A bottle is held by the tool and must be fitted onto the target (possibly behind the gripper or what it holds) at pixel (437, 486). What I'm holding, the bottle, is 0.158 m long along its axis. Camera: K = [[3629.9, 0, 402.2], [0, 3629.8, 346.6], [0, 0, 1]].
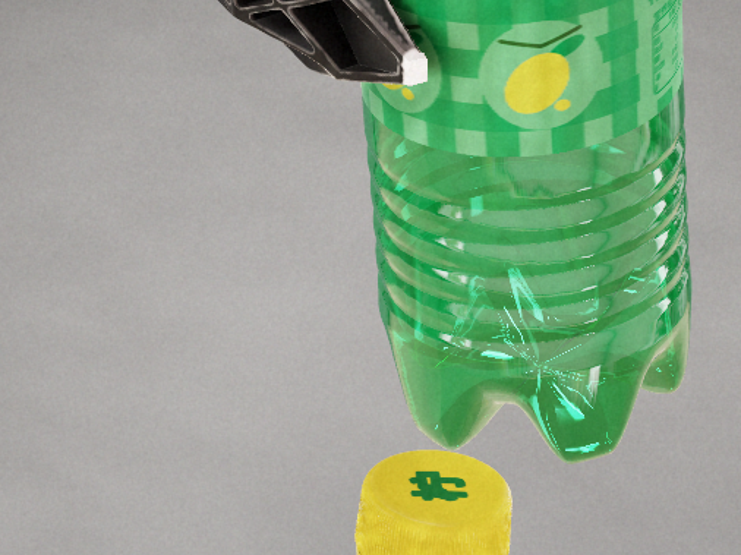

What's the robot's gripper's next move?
Tilt the bottle's back end 8.6 deg right and 3.4 deg away from the camera, pivoting on its bottom. Shift the bottle 18 mm left and 3 mm towards the camera. Then slide it straight on.
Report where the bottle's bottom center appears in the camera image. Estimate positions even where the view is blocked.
(541, 391)
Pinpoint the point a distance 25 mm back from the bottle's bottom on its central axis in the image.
(534, 280)
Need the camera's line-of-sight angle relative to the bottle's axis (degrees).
55.6
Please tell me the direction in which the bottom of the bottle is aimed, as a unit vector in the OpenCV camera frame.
[0.07, 0.83, 0.55]
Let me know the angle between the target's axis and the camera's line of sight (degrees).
57.0
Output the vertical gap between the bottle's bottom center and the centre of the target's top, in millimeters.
22
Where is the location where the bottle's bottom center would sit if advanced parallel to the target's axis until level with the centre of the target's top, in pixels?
(530, 486)
